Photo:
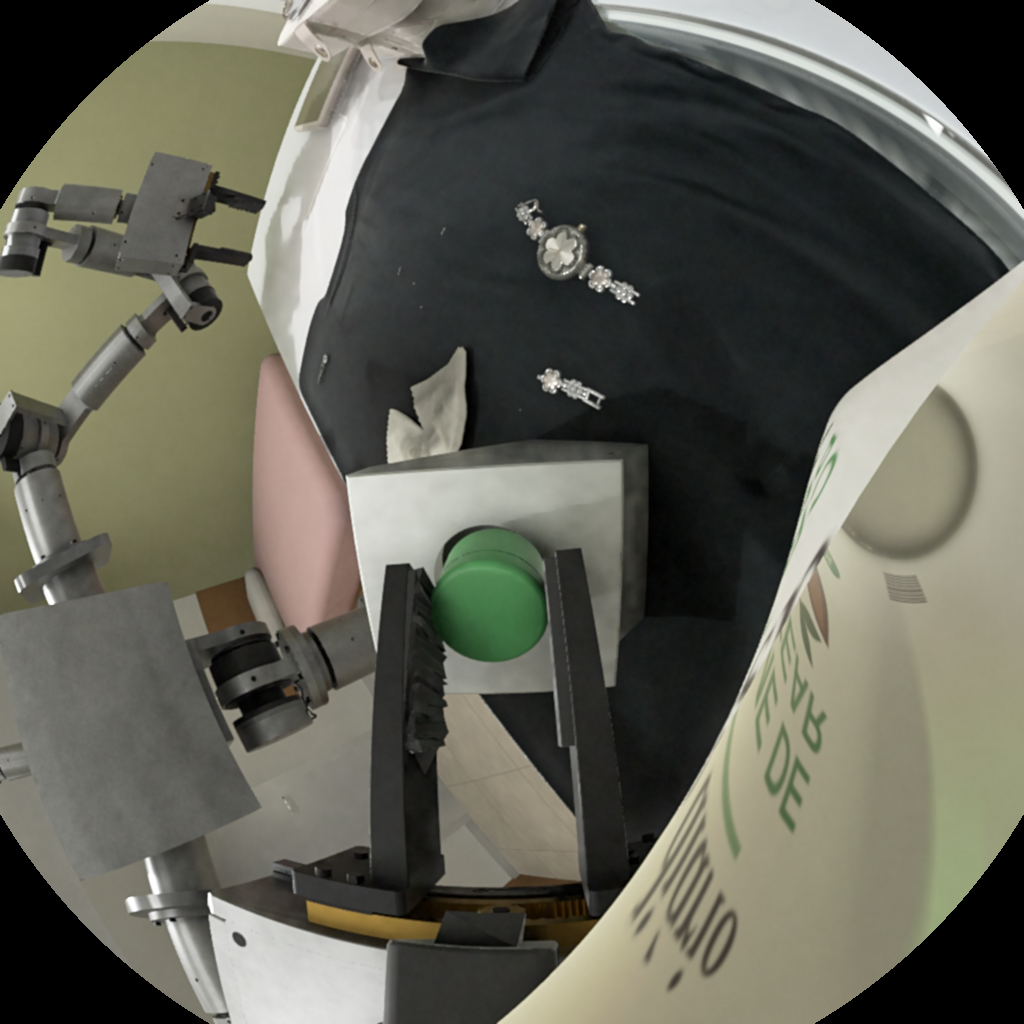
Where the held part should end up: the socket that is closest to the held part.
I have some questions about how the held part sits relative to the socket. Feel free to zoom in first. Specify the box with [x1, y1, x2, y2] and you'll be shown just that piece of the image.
[430, 470, 660, 700]
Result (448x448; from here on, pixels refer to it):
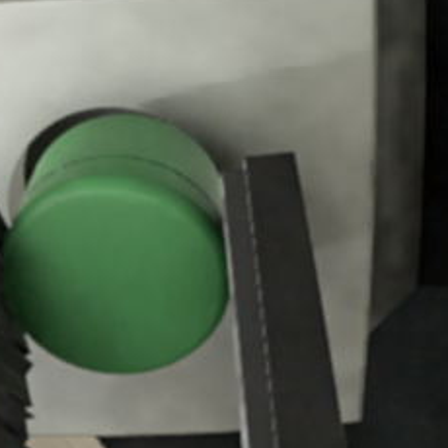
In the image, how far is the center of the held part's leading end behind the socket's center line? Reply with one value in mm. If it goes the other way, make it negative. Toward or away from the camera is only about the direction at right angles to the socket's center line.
-2
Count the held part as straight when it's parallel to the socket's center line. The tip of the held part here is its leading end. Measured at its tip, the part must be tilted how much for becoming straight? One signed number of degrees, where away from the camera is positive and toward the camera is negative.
+3°
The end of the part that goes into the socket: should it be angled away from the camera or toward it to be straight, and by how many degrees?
Away from the camera, 3°
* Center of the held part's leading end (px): (126, 206)
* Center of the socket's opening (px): (111, 208)
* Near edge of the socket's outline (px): (128, 108)
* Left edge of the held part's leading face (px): (30, 189)
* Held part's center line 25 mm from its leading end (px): (114, 285)
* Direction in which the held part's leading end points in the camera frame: [0.03, -0.28, 0.96]
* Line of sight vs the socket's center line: 23°
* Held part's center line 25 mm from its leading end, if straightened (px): (116, 275)
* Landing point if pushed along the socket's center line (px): (127, 199)
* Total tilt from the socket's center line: 3°
